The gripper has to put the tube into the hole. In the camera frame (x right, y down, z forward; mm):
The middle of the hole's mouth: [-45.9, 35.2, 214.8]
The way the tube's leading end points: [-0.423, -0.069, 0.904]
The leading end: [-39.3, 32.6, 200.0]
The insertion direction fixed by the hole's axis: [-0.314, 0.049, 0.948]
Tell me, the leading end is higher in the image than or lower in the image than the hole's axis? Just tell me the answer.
Higher

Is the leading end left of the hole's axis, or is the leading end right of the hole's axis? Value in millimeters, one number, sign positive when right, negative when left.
2

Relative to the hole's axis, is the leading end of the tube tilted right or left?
Left

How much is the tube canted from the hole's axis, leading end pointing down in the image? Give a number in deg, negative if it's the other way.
-7
